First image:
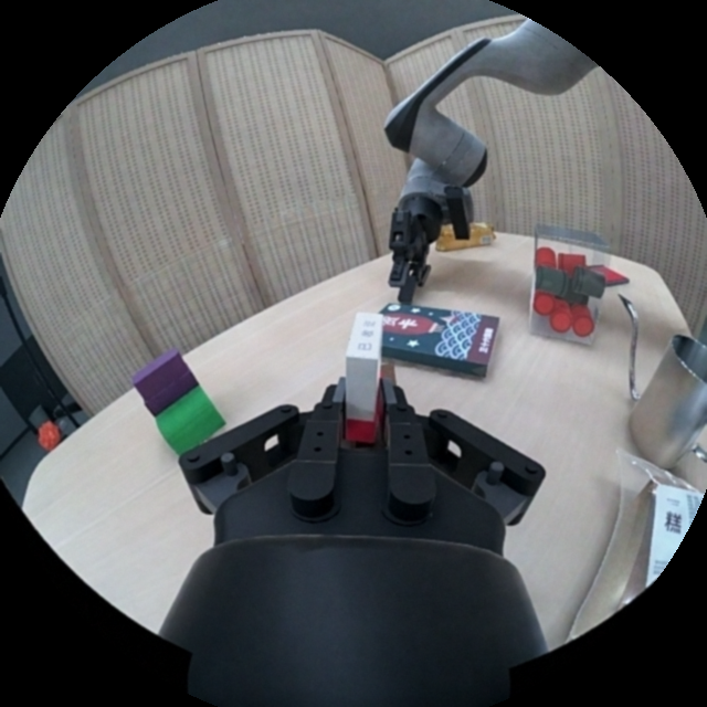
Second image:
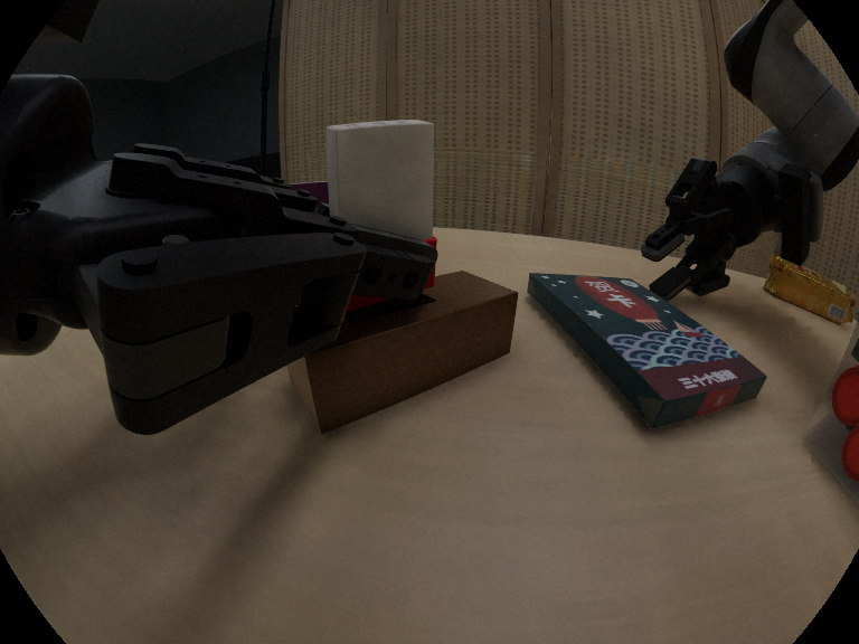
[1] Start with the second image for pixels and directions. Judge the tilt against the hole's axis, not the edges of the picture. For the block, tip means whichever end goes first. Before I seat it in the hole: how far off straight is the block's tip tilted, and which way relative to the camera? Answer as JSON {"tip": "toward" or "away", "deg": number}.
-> {"tip": "away", "deg": 13.7}

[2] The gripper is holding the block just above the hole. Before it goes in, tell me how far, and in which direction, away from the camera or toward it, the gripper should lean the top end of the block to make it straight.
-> 13.7 degrees, away from the camera

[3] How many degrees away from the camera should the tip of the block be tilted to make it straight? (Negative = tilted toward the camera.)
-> -13.7°

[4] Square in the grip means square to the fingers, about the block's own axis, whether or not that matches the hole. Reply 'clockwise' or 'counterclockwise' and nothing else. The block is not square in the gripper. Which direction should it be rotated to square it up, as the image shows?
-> counterclockwise

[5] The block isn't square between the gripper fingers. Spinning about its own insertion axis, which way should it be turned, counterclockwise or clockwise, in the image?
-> counterclockwise

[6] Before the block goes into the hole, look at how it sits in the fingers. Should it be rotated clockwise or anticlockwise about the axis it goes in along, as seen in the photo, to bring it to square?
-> It should be rotated anticlockwise.

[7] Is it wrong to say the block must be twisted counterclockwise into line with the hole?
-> No

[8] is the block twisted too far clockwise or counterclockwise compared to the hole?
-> clockwise

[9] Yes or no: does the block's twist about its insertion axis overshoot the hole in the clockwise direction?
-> Yes
